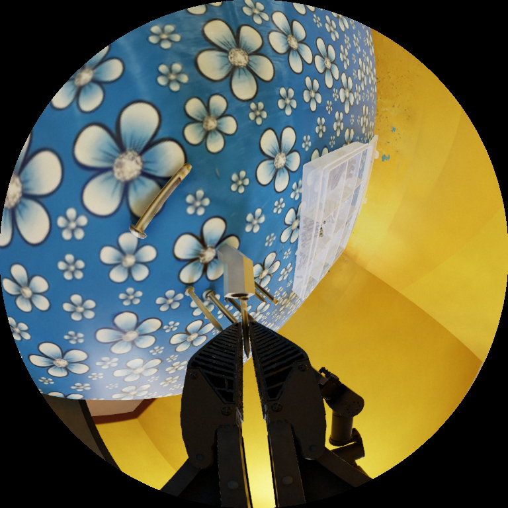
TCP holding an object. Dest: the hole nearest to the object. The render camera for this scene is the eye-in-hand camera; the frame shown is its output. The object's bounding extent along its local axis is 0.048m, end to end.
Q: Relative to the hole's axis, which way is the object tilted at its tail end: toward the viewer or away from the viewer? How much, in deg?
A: 10 degrees away
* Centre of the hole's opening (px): (239, 295)
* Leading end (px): (243, 296)
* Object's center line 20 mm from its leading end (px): (245, 323)
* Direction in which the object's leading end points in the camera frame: [-0.08, -0.96, 0.27]
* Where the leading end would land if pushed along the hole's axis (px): (242, 294)
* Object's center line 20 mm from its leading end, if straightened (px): (244, 323)
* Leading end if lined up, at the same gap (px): (239, 297)
